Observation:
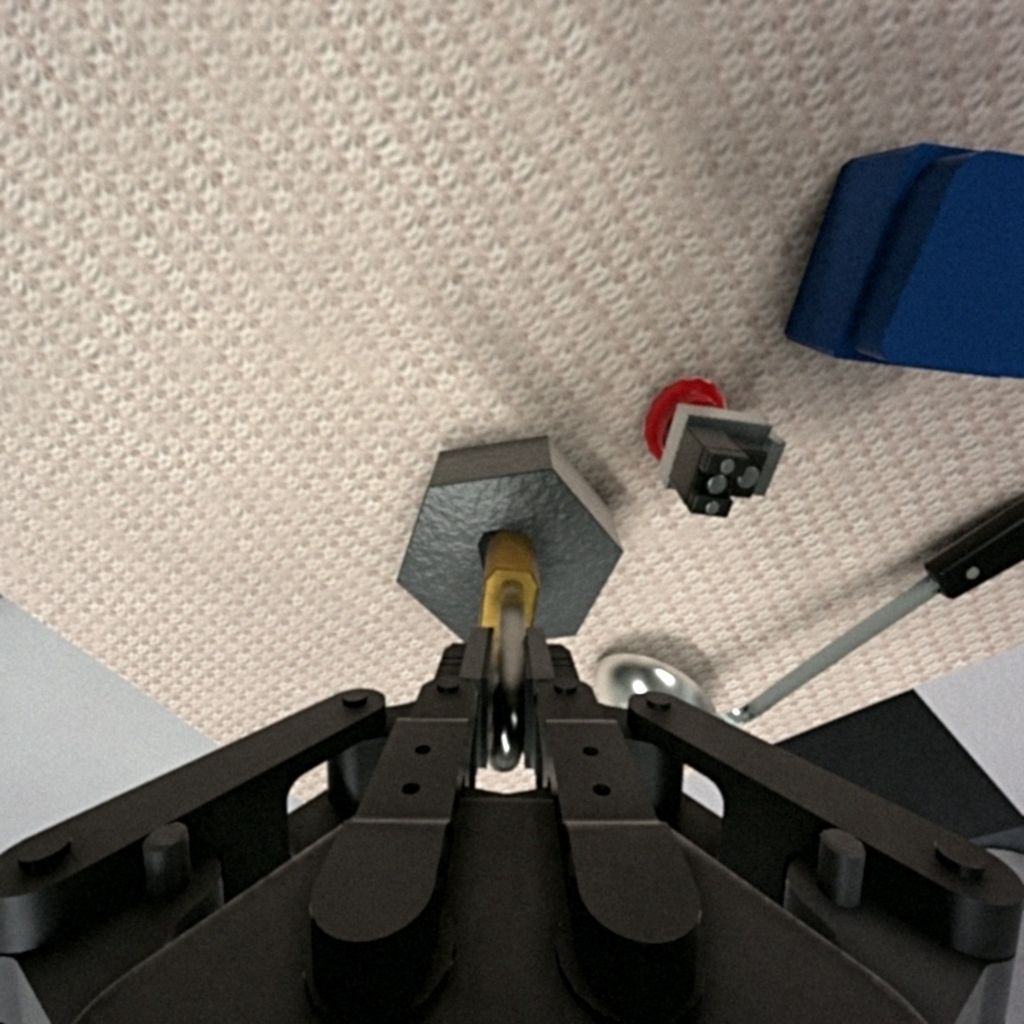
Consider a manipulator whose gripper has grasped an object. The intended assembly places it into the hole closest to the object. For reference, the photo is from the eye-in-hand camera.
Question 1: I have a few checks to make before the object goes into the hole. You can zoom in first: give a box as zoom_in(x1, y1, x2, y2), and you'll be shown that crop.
zoom_in(320, 410, 780, 870)
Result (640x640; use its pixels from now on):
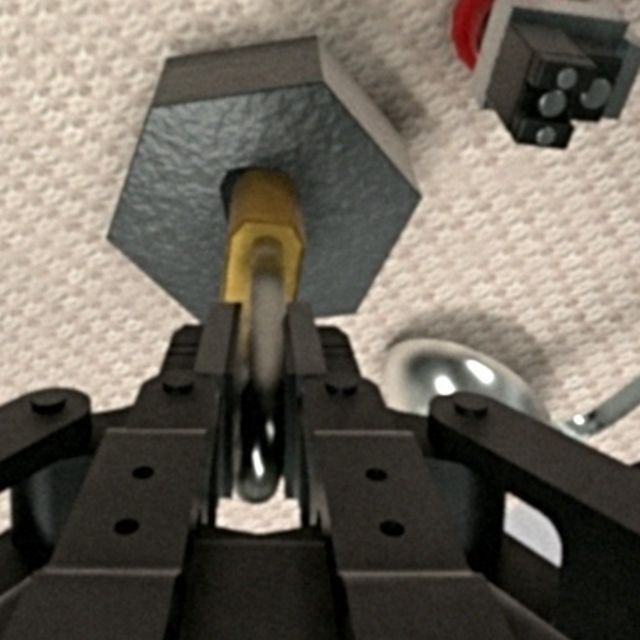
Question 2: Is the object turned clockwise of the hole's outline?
Yes.
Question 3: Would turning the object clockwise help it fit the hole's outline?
No.
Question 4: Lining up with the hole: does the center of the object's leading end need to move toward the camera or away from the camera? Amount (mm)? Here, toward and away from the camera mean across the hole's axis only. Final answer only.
away, 3.1 mm
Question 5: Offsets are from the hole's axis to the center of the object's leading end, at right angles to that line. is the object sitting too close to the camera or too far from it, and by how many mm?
too close to the camera, 3.1 mm
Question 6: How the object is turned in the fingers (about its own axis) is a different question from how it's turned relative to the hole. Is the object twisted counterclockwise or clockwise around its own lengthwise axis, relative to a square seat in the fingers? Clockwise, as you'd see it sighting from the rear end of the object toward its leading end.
clockwise
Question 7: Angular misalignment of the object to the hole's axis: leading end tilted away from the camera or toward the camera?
away
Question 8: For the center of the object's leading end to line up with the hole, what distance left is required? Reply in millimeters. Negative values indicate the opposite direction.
0.1
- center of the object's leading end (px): [261, 227]
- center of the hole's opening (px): [261, 219]
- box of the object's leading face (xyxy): [225, 168, 298, 282]
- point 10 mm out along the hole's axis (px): [260, 239]
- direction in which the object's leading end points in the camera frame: [-0.01, -0.35, 0.94]
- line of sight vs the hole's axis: 35°
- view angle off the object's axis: 27°
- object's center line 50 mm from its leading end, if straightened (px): [257, 357]
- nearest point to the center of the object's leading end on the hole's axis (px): [260, 235]
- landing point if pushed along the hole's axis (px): [261, 211]
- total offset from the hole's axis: 3.1 mm
